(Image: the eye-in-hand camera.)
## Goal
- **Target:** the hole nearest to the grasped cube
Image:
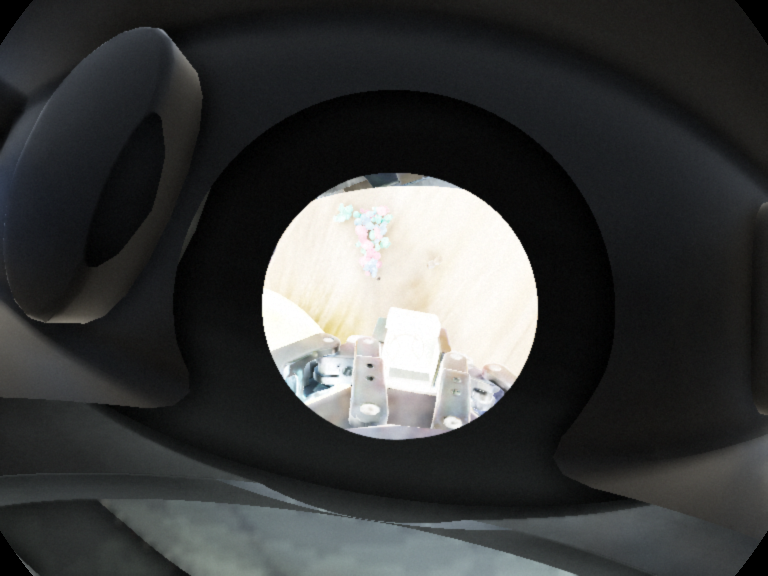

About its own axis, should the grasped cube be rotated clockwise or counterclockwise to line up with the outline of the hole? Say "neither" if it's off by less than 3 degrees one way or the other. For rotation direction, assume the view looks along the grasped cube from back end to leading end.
clockwise

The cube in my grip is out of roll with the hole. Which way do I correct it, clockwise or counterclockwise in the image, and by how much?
Clockwise, by 5°.

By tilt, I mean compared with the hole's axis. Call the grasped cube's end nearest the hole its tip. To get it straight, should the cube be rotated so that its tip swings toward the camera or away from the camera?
Toward the camera

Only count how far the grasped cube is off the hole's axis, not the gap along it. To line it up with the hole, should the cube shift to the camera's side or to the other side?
the other side

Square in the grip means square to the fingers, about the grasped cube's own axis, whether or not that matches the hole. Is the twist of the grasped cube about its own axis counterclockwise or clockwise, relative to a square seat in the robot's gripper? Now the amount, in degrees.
1 degree clockwise

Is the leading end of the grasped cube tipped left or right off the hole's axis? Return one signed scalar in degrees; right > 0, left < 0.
-5

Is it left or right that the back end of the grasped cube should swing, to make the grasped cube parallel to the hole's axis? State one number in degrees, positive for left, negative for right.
5

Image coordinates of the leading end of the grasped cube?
[405, 361]

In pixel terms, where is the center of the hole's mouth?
[411, 370]

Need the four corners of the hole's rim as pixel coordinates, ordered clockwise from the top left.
[390, 360], [436, 366], [437, 382], [382, 375]

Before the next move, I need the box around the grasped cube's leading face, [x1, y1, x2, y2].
[378, 349, 430, 374]

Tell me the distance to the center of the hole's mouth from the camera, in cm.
20.4 cm

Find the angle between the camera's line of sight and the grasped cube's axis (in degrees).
70

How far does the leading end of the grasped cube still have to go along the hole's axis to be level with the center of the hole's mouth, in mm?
7.8 mm

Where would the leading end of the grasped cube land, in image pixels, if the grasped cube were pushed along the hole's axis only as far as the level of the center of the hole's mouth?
[404, 373]

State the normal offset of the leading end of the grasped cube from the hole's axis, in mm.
8.2
